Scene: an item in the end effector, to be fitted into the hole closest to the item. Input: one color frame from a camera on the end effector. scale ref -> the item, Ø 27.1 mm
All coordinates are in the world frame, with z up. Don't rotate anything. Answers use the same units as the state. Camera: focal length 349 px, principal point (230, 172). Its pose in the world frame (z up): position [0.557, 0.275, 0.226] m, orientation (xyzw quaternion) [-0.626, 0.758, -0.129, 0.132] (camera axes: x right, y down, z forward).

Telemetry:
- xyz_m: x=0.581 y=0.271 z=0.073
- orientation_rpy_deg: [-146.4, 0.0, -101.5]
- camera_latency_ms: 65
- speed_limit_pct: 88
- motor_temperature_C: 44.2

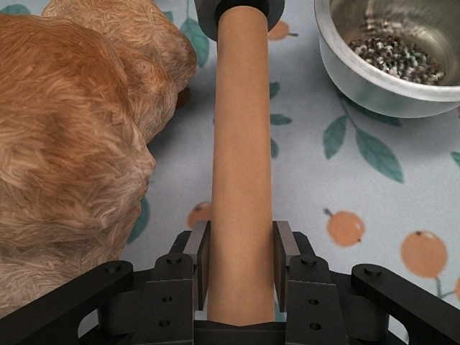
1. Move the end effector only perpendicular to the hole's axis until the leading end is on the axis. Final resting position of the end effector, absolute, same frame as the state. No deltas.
x=0.581 y=0.271 z=0.076
